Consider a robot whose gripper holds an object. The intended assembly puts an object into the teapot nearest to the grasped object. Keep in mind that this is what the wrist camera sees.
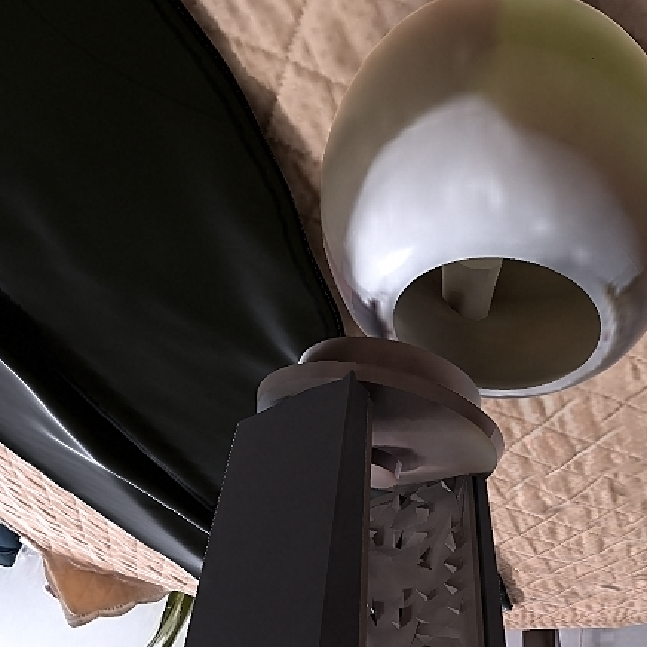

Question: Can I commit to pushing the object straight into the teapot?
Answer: No. Swing the object's tail end 2.4° to the right and 3.0° nearer to the camera, pivoting on its leading end. Shift the object 18.4 mm to the right and 8.2 mm nearer to the camera. Then push it straight in.
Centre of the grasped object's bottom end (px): (388, 391)
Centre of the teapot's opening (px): (496, 331)
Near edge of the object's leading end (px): (389, 339)
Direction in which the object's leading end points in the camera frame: [0.21, -0.71, 0.67]
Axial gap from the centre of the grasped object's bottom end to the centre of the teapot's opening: 11.5 mm
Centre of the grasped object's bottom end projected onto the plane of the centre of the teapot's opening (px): (398, 343)
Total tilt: 3.8°
